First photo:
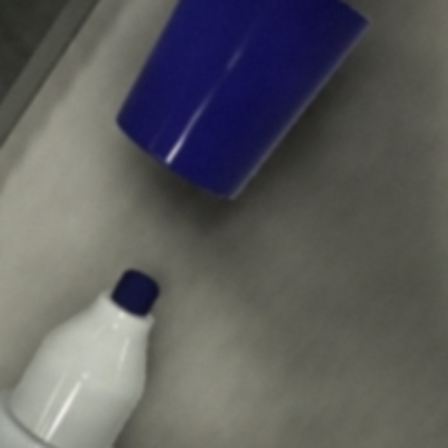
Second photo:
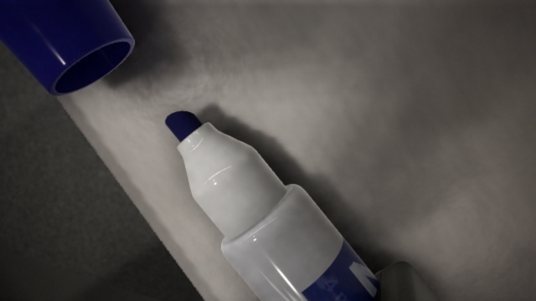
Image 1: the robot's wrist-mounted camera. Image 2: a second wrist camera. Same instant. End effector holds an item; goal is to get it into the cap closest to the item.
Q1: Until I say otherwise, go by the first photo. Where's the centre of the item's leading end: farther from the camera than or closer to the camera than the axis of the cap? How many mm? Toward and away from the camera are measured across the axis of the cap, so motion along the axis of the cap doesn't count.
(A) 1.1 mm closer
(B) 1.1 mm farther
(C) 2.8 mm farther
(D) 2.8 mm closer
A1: C
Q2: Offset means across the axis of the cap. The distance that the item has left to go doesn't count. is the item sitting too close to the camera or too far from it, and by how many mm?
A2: too far from the camera, 2.8 mm
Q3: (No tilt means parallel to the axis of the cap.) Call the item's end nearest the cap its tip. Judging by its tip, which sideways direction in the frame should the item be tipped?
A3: Right
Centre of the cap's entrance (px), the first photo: (175, 158)
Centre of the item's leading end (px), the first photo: (147, 272)
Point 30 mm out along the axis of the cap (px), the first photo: (32, 377)
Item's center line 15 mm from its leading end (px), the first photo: (84, 381)
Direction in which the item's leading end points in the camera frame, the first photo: [0.49, -0.82, -0.30]
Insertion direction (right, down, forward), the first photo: [0.53, -0.78, -0.32]
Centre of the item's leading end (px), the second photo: (171, 114)
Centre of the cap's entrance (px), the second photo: (94, 67)
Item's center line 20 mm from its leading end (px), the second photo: (248, 208)
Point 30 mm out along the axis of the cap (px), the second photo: (208, 215)
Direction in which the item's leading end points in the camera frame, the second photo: [-0.63, -0.78, -0.06]
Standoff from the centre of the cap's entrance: 12.9 mm
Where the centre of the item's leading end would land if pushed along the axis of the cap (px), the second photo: (121, 48)
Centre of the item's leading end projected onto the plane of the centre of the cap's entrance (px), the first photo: (211, 177)
